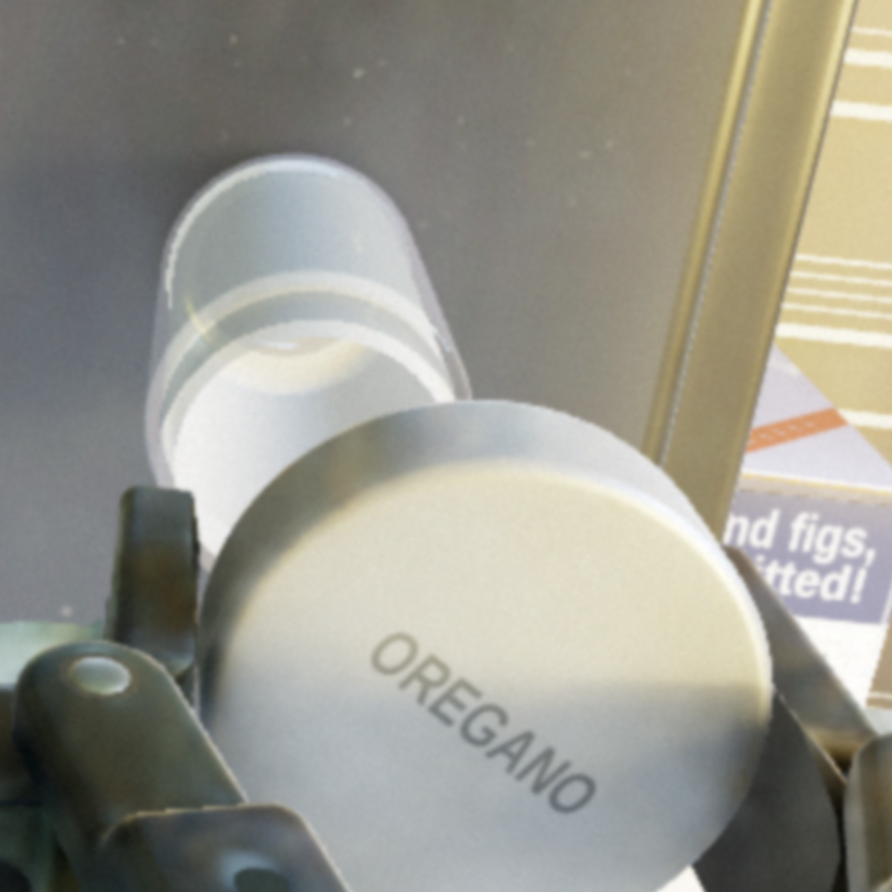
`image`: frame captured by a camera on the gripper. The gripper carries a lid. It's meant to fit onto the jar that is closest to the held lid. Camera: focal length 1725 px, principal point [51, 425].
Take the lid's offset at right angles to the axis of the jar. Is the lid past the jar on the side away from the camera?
No
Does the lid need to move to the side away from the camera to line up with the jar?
Yes
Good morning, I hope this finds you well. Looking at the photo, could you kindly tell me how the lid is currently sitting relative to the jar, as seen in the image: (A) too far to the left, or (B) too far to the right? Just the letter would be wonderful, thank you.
B
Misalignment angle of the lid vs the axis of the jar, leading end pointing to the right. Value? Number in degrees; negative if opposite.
-1
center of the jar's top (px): [308, 433]
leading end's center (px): [457, 639]
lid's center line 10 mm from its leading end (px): [476, 699]
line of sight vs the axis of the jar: 22 degrees
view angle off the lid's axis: 30 degrees
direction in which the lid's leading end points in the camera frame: [0.06, -0.37, 0.93]
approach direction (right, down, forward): [0.09, -0.36, 0.93]
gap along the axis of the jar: 82 mm
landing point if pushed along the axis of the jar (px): [375, 339]
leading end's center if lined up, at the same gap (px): [355, 769]
